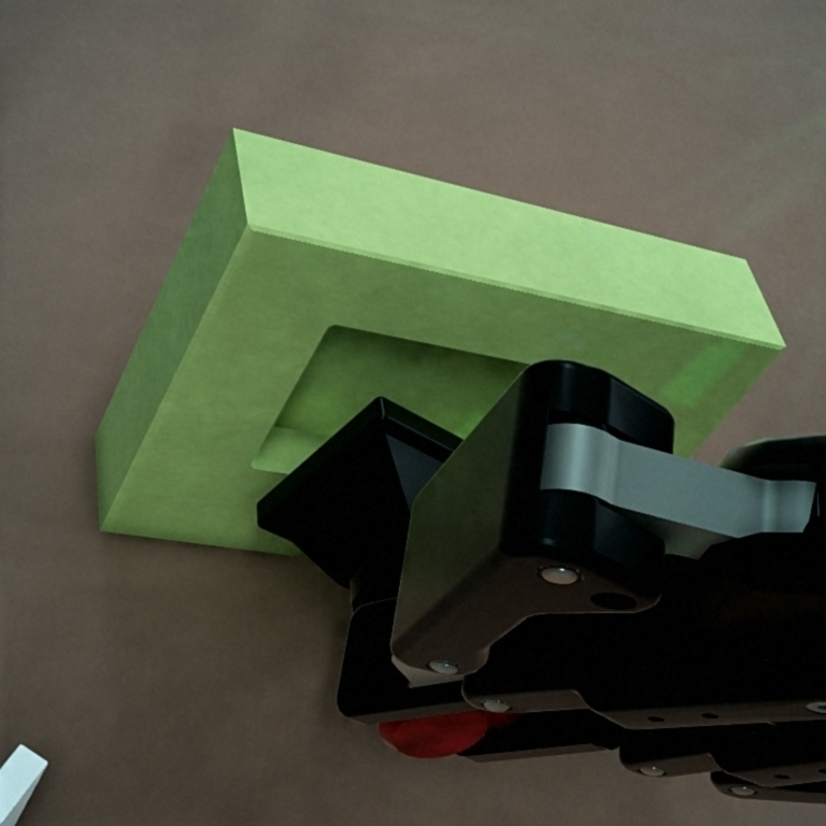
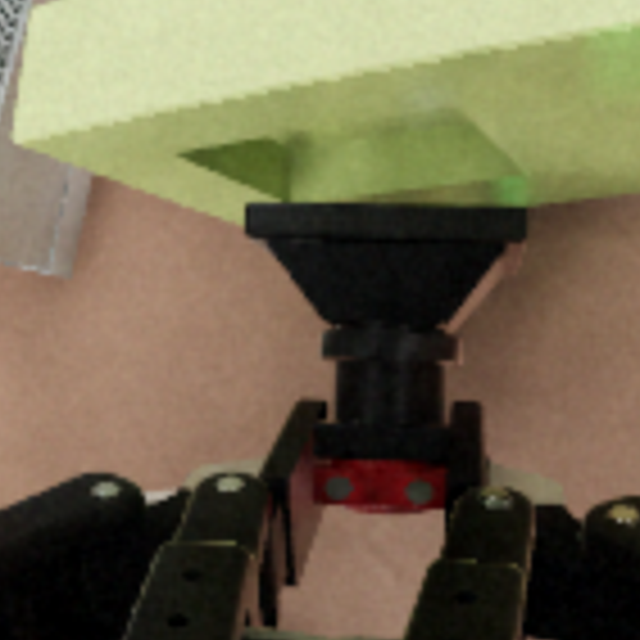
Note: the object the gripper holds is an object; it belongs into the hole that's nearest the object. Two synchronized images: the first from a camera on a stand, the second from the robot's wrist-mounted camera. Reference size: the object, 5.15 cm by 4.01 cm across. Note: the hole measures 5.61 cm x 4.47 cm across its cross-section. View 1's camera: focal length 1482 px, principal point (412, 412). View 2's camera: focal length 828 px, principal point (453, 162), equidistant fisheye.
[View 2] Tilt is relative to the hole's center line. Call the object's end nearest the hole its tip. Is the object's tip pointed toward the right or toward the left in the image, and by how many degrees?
Toward the right, 3°
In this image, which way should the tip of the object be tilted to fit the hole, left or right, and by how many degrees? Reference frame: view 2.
Left, 3 degrees
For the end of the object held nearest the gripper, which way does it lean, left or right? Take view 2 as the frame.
left
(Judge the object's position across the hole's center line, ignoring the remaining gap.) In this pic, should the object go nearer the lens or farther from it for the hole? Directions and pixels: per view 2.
Nearer
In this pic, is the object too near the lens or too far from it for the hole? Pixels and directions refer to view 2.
Too far
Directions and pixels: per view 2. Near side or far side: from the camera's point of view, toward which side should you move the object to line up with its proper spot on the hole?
Near side
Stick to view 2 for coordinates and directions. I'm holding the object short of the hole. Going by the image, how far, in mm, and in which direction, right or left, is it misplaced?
7.2 mm, right
